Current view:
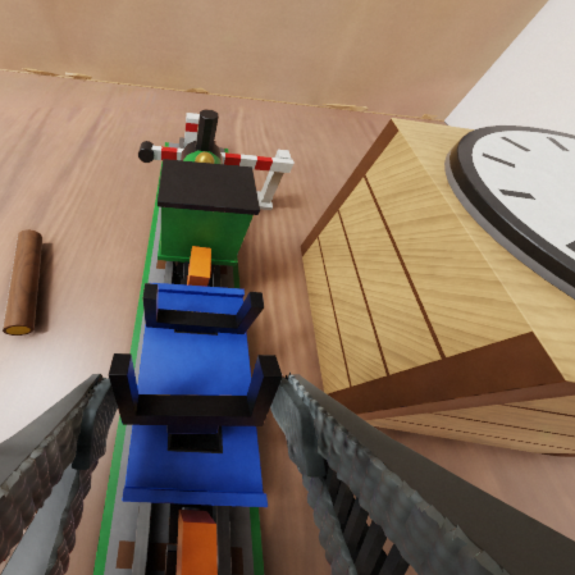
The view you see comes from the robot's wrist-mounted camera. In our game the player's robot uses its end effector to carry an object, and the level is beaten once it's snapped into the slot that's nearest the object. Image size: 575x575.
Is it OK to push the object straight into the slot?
Not yet. Tilt the object's back end 4° to the right and 20° toward the bottom of the picture, pivoting on its leading end. Move the object 2.5 mm to the right and 3.3 mm toward the bottom of the picture. Then slide it straight in.
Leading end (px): (191, 425)
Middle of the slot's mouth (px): (195, 435)
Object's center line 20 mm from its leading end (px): (193, 400)
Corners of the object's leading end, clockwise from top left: (168, 415), (214, 416), (215, 435), (168, 434)
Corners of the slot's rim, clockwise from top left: (171, 421), (219, 423), (220, 450), (169, 448)
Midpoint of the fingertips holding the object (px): (193, 392)
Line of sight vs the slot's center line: 7°
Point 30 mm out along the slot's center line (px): (205, 432)
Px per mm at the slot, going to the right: 2.3
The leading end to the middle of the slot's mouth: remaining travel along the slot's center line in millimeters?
Unclear when looking along the axis: about 7 to 22 mm. A side view would help.
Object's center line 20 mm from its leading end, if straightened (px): (197, 421)
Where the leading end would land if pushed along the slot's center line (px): (189, 426)
